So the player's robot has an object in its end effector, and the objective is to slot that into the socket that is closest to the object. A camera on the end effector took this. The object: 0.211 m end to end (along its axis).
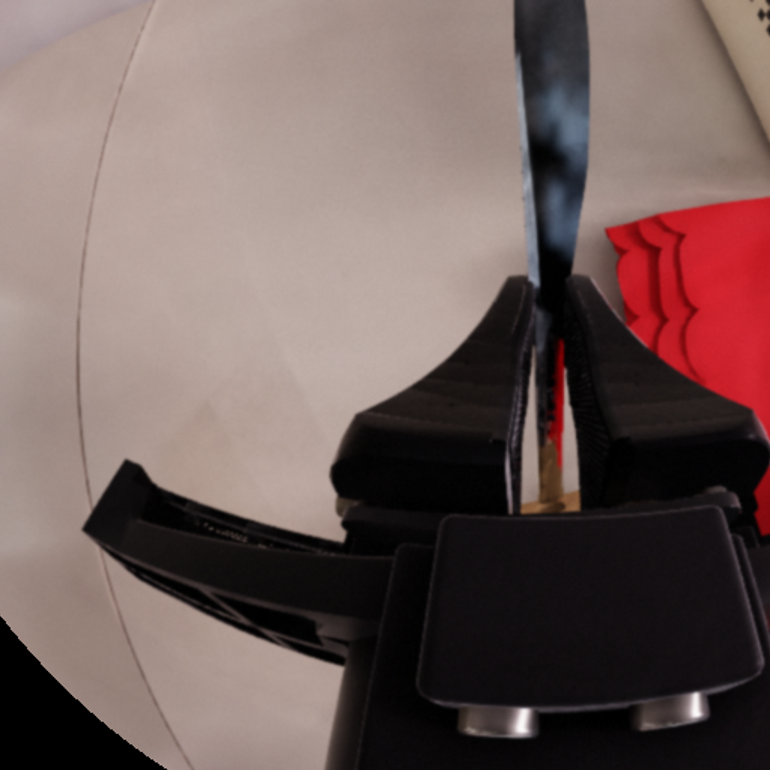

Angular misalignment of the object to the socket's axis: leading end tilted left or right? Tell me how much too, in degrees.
0°
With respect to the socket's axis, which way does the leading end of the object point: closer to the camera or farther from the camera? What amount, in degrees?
19° farther
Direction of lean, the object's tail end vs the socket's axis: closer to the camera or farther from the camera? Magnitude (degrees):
19° closer
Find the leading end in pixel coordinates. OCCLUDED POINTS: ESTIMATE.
(550, 499)
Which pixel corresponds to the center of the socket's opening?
(549, 508)
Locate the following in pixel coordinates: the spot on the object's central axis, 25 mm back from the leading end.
(550, 471)
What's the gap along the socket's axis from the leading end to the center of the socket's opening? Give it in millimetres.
4 mm
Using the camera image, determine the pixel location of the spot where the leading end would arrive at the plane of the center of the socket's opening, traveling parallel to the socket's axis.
(550, 506)
